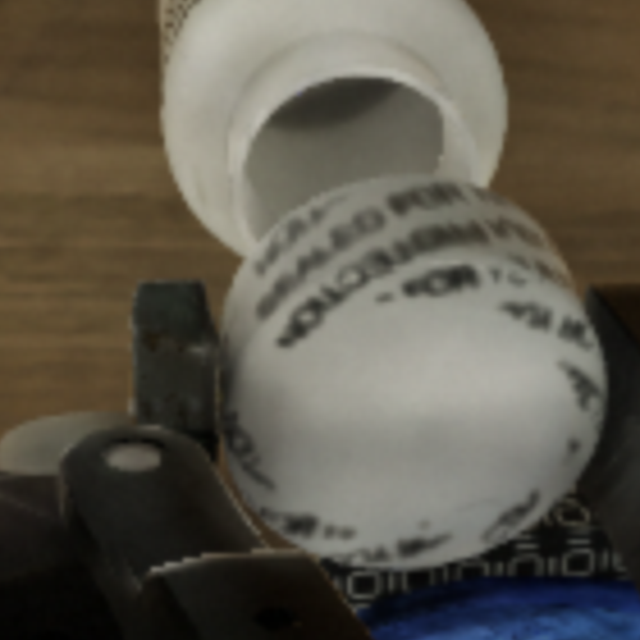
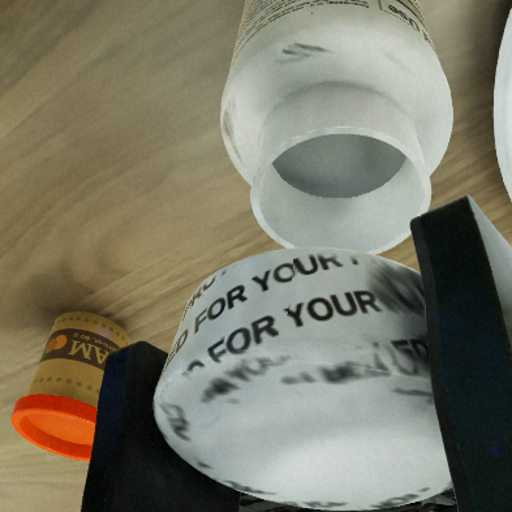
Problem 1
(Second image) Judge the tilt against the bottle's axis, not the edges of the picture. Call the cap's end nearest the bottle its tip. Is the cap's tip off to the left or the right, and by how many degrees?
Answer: The right, 5.1°
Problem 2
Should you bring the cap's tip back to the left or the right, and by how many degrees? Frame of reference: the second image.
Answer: The left, 5.1°
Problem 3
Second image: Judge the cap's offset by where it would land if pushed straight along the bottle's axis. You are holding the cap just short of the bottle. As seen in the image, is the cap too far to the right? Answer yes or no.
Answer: No
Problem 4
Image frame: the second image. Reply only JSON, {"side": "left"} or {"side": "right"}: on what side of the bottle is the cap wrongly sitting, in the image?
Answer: {"side": "left"}
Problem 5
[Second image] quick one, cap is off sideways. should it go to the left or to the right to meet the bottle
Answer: to the right
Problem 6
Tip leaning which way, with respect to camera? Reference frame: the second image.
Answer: Away from the camera.
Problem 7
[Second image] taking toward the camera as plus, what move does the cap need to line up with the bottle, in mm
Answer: -2.0 mm
